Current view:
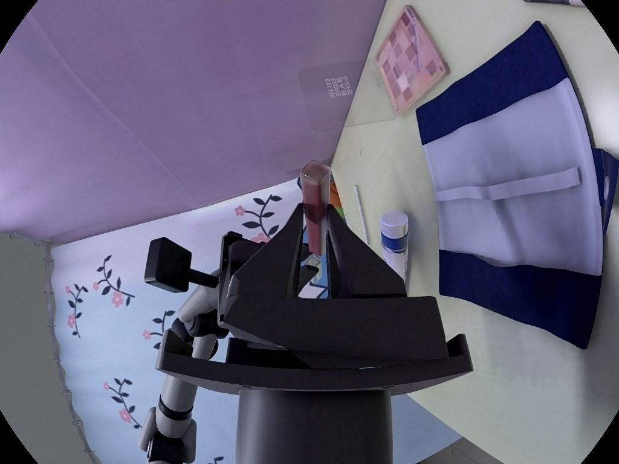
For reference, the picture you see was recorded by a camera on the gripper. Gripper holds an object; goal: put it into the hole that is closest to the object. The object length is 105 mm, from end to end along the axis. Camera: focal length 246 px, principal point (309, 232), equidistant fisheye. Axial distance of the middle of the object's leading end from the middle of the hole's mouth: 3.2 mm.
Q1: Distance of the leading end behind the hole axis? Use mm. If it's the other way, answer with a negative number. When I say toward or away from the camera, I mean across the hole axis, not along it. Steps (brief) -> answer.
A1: Leading end at (318, 253), hole at (312, 262)
Gap along the axis ≈ 3.2 mm
Pushed straight in, it lands at (318, 255)
Its miss has a component of 6.6 px away from the viewer
Scale that way ≈ 1.07 px/mm
Offset = 6.6 / 1.07 = 6.2 mm
Final answer: 6.2
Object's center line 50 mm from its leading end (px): (317, 225)
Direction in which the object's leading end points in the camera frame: [0.05, 0.47, 0.88]
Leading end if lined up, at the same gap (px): (312, 260)
